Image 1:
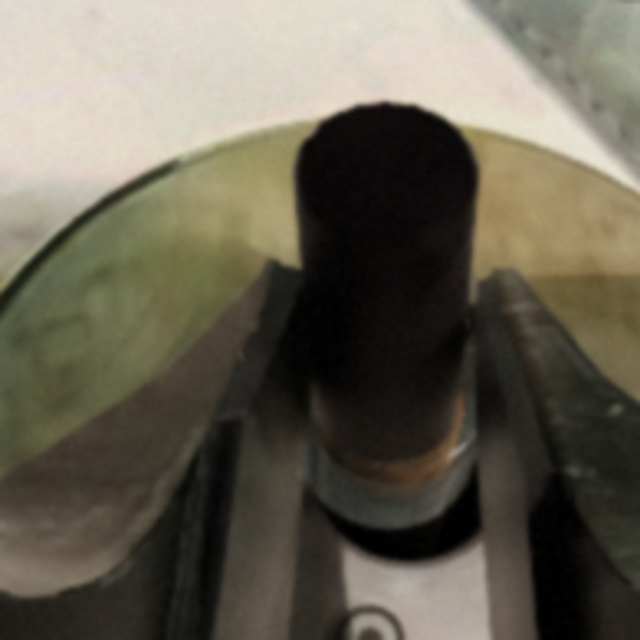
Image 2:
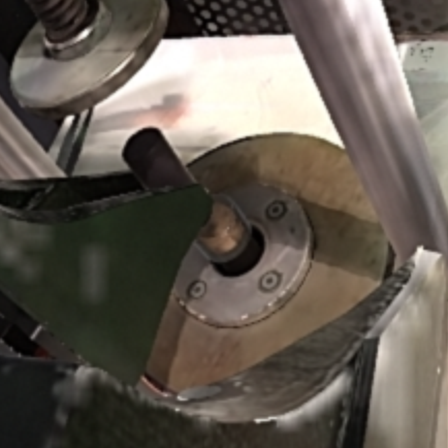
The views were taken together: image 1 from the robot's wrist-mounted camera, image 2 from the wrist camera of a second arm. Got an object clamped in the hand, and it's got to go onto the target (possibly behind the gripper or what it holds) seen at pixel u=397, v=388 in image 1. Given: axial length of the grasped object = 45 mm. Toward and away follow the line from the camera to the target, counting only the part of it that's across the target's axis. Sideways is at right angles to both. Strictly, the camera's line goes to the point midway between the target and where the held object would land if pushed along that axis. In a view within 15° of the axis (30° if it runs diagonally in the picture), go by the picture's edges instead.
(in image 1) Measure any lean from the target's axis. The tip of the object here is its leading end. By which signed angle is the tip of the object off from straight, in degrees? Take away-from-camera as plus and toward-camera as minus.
-2°
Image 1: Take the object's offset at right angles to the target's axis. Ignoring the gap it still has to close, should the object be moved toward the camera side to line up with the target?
No
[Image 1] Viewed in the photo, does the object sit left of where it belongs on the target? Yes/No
Yes
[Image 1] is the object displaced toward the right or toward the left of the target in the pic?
toward the left
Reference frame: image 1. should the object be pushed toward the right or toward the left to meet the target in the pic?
toward the right
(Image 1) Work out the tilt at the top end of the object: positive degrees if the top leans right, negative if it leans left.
-5°
